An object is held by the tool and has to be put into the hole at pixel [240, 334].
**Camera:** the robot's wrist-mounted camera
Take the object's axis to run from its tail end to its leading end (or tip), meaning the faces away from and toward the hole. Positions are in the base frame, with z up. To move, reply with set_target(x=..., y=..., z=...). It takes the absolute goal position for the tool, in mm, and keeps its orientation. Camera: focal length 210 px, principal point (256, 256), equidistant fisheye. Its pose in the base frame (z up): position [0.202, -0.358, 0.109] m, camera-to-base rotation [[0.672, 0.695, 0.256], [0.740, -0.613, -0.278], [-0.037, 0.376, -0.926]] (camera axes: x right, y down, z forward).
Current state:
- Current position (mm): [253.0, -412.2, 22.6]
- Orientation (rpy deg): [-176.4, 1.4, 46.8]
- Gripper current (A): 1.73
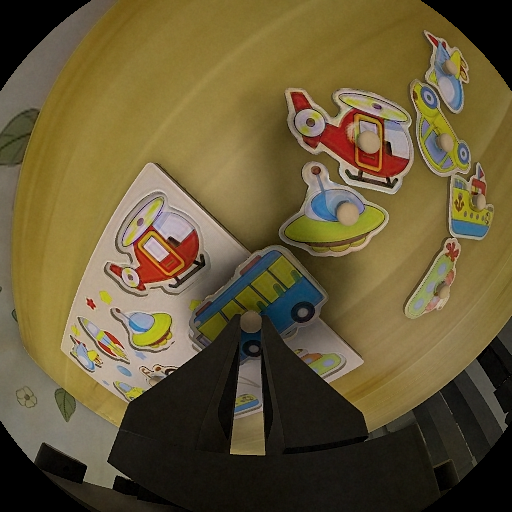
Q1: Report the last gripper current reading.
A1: 1.73 A

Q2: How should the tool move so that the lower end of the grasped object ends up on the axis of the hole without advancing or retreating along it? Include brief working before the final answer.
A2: Now at [253.0, -412.2, 22.6]
Move by [12.5, -23.6, 0.0]
x: 253.0 + 12.5 = 265.5
y: -412.2 - 23.6 = -435.8
z: 22.6 + 0.0 = 22.6
So: set_target(x=265.5, y=-435.8, z=22.6)

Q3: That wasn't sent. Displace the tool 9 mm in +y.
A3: set_target(x=253.0, y=-403.2, z=22.6)
